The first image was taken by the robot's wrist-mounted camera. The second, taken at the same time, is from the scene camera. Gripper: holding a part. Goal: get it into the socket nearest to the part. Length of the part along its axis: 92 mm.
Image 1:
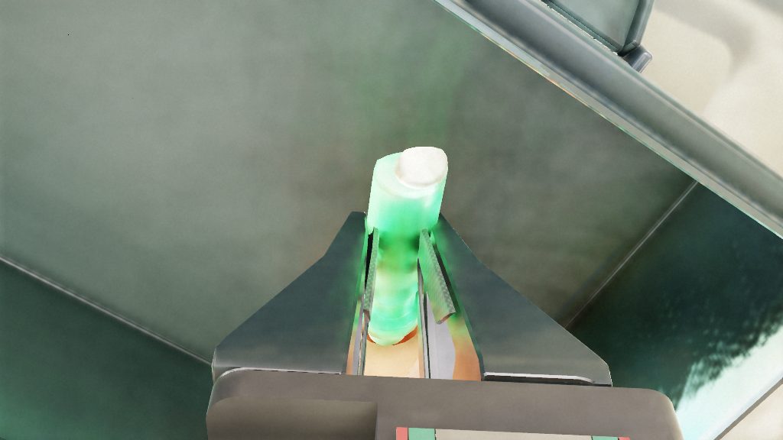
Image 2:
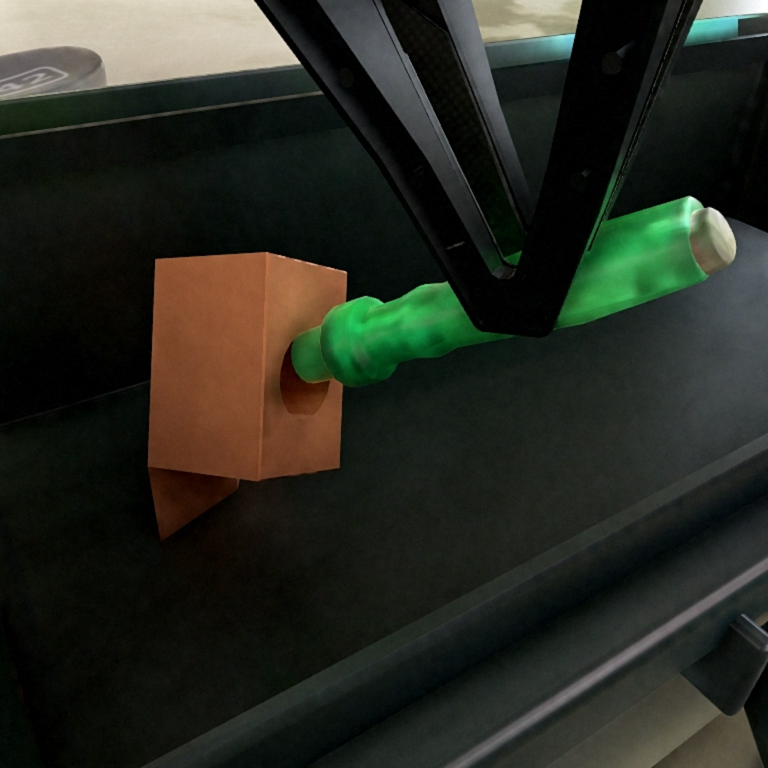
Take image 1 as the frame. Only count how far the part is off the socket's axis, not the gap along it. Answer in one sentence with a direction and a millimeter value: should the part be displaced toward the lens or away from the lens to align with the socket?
It should be displaced 4.4 mm away from the lens.

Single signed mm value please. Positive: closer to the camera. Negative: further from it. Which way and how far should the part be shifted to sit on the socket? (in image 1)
-4.4

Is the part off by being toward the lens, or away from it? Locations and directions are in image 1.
Toward the lens, 4.4 mm.

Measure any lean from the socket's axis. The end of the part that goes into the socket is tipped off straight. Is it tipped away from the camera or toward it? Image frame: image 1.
away

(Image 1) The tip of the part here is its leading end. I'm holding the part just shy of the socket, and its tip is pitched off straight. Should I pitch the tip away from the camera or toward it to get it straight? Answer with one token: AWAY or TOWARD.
TOWARD
